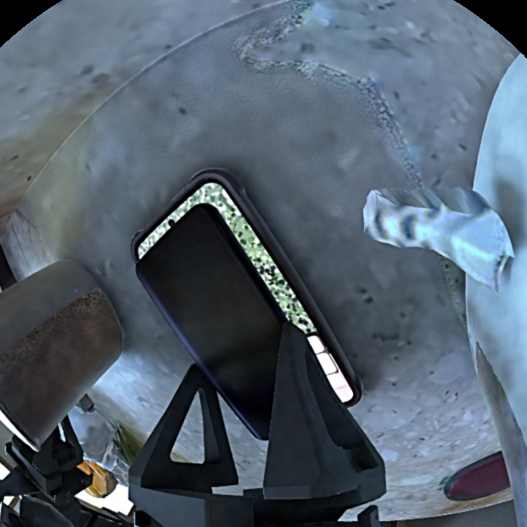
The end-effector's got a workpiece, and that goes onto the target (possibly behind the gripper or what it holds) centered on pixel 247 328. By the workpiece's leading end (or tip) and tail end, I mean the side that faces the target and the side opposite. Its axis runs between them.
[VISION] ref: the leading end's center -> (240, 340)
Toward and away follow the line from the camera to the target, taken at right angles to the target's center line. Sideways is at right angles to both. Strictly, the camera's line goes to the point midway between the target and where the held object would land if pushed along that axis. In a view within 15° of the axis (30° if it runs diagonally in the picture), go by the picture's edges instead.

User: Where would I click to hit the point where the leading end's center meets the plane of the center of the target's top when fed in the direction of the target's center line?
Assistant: (246, 329)
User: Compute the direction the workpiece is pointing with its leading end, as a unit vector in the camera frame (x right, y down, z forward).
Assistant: [0.34, -0.42, 0.84]
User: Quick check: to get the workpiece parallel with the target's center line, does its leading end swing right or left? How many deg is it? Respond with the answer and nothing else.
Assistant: left, 6°
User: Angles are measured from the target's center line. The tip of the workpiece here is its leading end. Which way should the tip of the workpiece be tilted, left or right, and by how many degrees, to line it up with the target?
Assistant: Left, 6 degrees
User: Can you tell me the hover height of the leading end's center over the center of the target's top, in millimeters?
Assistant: 11.3 mm
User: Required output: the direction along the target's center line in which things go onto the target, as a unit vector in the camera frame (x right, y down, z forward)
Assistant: [0.28, -0.53, 0.80]
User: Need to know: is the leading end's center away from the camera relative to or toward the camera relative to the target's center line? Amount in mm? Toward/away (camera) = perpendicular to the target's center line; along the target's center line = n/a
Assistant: away, 0.6 mm
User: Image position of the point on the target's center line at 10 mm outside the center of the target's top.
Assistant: (241, 338)
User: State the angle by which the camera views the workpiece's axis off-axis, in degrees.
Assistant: 39°
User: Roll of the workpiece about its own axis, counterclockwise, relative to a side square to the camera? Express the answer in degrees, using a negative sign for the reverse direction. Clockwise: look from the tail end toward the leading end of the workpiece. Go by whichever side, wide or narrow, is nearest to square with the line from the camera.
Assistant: -21
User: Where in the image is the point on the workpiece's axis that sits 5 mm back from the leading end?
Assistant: (236, 345)
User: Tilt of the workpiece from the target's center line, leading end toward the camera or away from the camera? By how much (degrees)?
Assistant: away, 4°
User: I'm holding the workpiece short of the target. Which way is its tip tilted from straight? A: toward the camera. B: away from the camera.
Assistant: B
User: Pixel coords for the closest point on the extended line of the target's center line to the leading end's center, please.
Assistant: (241, 340)
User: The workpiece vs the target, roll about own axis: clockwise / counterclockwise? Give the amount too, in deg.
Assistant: counterclockwise, 2°
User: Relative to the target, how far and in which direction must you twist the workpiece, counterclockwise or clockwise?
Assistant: Twist it 2° clockwise.
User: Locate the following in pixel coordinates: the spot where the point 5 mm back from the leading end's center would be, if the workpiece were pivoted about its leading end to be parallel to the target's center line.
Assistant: (237, 346)
